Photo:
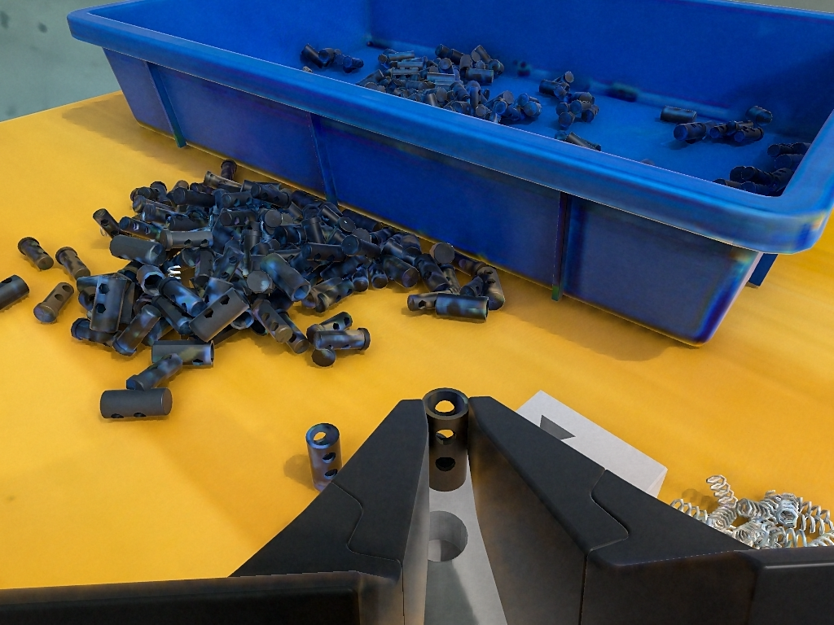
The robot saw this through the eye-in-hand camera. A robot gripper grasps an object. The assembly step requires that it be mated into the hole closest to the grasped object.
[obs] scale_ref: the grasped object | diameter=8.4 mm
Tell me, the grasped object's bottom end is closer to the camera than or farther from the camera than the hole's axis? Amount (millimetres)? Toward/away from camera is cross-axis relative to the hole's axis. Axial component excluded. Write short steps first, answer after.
Leading end at [443, 475], hole at [439, 535]
Gap along the axis ≈ 15.0 mm
Pushed straight in, it lands at [442, 521]
Its miss has a component of 14.0 px farther from the camera
Scale that way ≈ 4.41 px/mm
Offset = 14.0 / 4.41 = 3.2 mm
Final answer: 3.2 mm farther
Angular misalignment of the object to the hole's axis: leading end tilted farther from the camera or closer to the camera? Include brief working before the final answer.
Leading end at [443, 475]
10 mm back along its center line: [444, 437]
If it were straight, that would be at [444, 441]
The difference has a component of 4.2 px farther from the camera
At about 4.33 px/mm, that's 4.2 / 4.33 = 1.0 mm
Its upper end leans asin(1.0 / 10) = 6° that way, so its leading end points closer to the camera
Final answer: Closer
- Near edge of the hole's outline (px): [438, 561]
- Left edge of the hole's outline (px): [411, 534]
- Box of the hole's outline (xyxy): [411, 510, 467, 561]
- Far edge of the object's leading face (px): [444, 459]
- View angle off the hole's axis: 32°
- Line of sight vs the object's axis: 43°
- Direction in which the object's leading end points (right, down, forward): [0.01, 0.84, 0.54]
